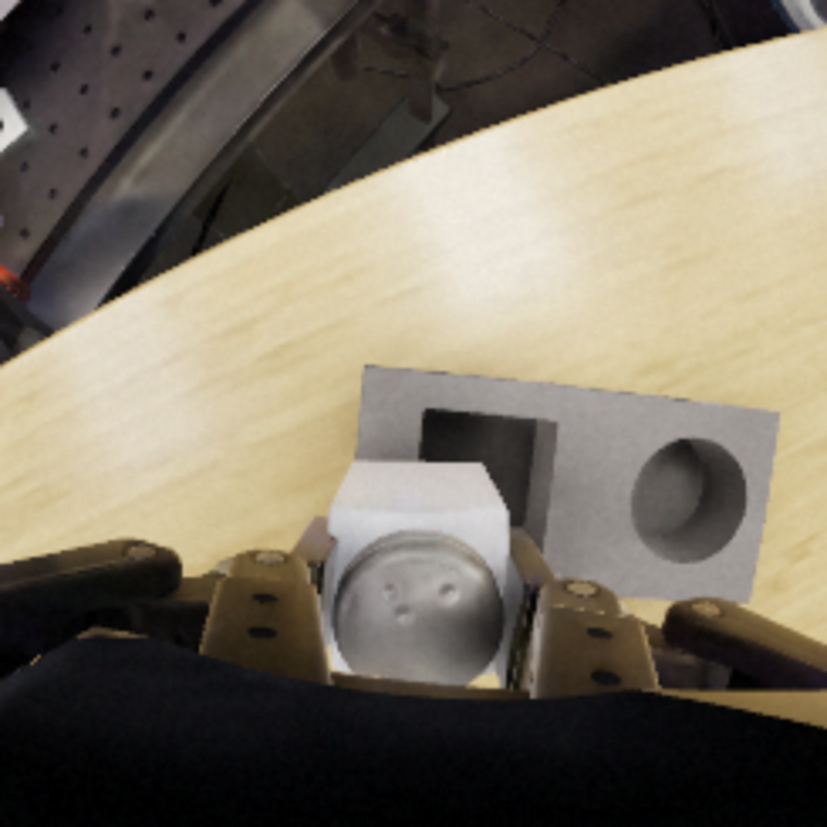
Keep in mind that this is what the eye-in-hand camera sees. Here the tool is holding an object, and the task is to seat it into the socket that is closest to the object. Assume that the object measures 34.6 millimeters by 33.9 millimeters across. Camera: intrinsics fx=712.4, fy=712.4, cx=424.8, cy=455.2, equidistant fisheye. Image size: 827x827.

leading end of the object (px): (416, 526)
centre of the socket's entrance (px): (484, 483)
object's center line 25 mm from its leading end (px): (416, 555)
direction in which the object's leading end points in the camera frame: [-0.01, -0.16, 0.99]
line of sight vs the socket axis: 11 degrees
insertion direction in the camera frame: [-0.01, -0.13, 0.99]

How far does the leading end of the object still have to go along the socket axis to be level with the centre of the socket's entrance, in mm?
Unclear when looking along the axis: roughly 0 to 21 mm. A side view would help.
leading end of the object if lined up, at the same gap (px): (488, 490)
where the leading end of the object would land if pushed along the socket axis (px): (416, 517)

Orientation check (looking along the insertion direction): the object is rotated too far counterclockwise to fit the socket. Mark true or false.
True

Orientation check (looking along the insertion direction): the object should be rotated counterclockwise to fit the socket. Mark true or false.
False

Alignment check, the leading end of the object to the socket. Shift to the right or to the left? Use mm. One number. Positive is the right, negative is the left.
+19

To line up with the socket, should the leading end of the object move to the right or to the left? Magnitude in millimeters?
19 mm right

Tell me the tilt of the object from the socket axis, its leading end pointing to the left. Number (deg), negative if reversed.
0

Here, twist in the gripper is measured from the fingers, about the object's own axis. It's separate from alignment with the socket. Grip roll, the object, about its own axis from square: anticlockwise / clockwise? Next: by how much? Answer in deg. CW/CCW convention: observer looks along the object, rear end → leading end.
6 degrees anticlockwise

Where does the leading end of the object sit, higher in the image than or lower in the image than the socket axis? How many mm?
9 mm lower

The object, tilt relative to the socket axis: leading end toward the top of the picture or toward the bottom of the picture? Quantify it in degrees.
2 degrees up

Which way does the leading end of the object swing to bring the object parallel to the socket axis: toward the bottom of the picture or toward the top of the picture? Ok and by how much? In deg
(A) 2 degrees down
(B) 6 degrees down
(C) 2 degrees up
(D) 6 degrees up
A
